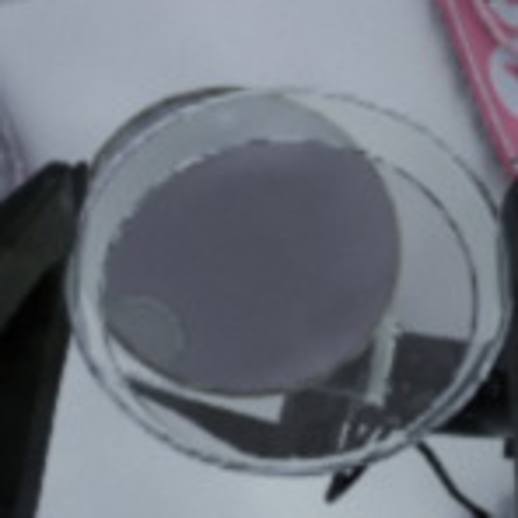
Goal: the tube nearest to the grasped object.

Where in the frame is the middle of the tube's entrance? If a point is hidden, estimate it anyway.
x=244, y=235
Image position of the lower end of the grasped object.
x=288, y=289
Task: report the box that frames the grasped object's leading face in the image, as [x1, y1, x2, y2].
[98, 138, 477, 469]
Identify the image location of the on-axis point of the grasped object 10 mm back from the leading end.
x=288, y=266
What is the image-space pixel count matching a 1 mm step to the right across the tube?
5.2
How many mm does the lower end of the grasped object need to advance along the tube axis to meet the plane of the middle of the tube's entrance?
19.5 mm
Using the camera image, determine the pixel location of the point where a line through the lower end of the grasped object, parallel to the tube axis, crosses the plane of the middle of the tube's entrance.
x=262, y=302
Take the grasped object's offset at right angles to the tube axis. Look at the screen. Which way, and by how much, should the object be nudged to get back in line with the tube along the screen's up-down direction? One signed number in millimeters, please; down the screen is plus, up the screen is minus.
-13.3 mm
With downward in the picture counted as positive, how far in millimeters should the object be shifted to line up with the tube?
-13.3 mm
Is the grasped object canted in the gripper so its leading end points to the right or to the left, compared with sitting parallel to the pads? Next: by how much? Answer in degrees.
0°
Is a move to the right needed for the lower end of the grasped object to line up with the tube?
No
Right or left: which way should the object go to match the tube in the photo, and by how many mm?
Left, 3.8 mm
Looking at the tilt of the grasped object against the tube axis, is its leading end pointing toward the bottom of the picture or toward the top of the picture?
Down
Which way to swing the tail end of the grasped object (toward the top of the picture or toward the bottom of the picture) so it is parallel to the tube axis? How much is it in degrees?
Down, 12°
